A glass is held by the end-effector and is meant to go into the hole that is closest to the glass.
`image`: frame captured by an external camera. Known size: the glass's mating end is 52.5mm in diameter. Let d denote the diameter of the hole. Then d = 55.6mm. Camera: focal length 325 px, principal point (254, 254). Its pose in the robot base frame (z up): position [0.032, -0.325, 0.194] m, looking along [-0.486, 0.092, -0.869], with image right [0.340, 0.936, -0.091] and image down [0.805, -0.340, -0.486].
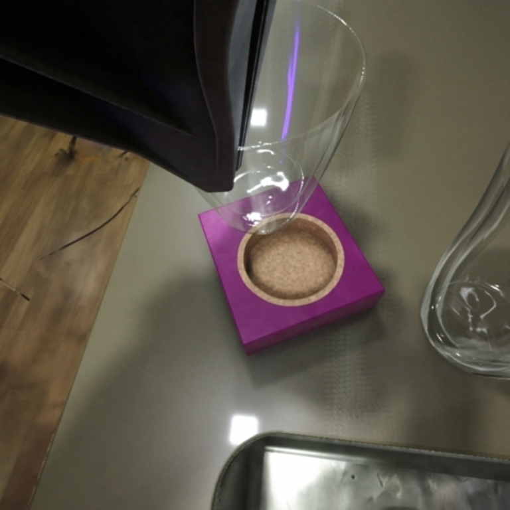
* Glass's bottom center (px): (260, 198)
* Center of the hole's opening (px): (289, 255)
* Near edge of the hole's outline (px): (293, 299)
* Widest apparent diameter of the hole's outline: 94 px
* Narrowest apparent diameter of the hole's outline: 82 px
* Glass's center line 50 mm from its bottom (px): (252, 124)
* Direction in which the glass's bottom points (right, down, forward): [0.08, 0.43, 0.90]
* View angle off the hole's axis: 29°
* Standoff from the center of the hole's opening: 32.9 mm
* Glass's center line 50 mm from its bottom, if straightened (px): (251, 118)
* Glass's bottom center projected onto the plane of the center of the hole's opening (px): (264, 231)
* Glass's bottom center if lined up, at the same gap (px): (290, 224)
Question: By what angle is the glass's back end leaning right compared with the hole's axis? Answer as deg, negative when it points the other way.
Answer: 0
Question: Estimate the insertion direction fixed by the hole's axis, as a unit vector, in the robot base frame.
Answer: [0.00, 0.00, -1.00]
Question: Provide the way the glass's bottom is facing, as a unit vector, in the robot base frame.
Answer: [-0.07, 0.01, -1.00]
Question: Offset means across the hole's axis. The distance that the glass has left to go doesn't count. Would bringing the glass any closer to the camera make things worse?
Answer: No
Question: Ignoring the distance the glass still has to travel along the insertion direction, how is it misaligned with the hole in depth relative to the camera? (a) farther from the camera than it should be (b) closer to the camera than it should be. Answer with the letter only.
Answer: a
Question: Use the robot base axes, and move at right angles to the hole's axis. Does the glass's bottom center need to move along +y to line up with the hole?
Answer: Yes
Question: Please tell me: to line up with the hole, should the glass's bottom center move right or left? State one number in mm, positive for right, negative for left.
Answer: 14.3
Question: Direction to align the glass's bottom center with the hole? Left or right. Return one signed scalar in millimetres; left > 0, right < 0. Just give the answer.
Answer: -14.3
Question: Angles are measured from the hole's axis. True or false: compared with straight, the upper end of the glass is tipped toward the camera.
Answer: True
